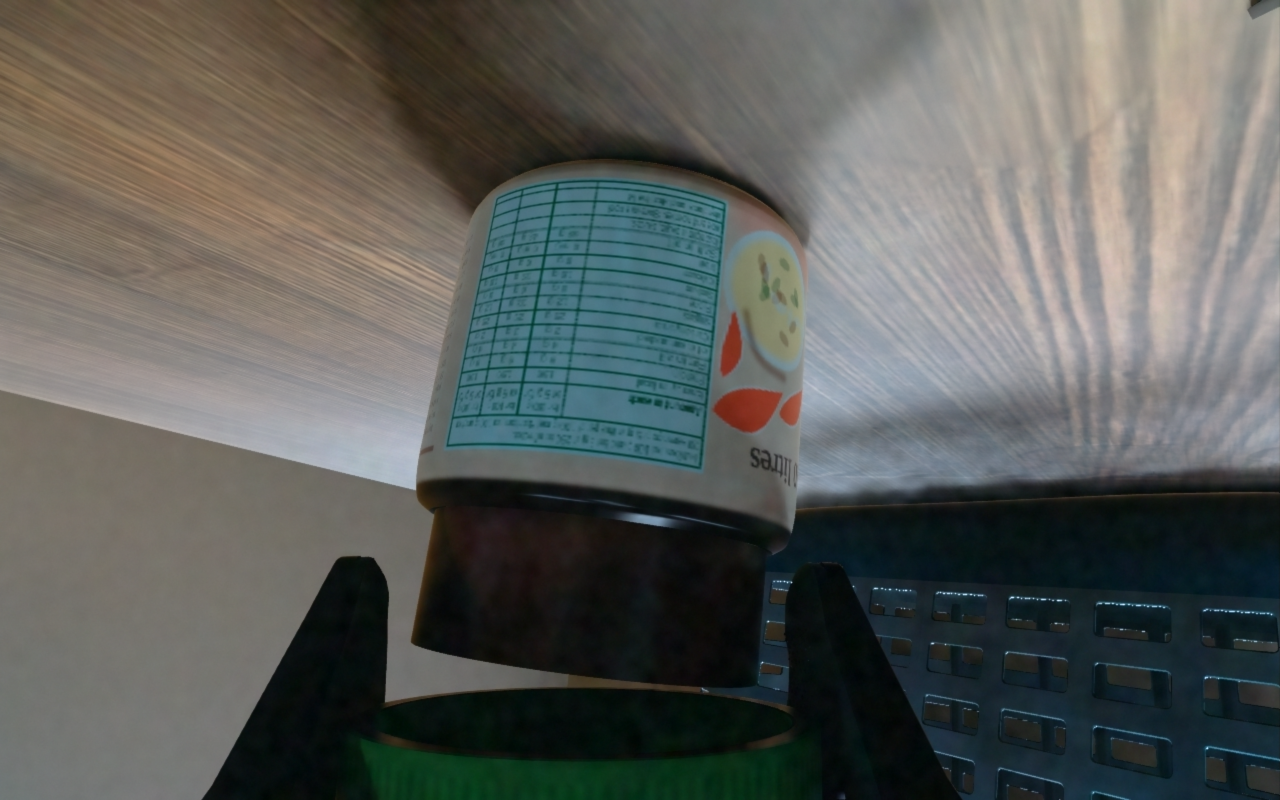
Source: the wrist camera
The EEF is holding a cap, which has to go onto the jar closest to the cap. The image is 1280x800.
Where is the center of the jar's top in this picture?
(584,660)
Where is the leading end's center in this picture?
(585,712)
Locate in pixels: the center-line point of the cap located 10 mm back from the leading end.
(583,786)
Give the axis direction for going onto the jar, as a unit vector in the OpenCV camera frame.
[0.12, -0.96, 0.25]
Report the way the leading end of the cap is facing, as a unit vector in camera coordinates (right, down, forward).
[0.01, -0.97, 0.24]
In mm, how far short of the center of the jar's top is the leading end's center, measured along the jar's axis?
5.9 mm
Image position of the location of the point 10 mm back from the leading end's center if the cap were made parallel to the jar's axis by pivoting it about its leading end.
(575,786)
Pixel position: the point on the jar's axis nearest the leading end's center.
(580,696)
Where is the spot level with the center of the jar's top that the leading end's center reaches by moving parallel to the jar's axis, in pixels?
(591,670)
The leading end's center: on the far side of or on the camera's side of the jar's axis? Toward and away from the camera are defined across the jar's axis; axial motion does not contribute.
Camera's side
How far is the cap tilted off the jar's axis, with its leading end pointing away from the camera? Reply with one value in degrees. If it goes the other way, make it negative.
-0.5
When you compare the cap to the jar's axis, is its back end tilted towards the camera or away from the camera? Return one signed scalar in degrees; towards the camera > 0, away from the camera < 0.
-0.5
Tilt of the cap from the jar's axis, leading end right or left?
Left
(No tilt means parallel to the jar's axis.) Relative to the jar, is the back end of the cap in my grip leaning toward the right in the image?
Yes
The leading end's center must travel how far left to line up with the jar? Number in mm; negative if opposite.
+1.2
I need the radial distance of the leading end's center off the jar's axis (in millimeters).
18.9
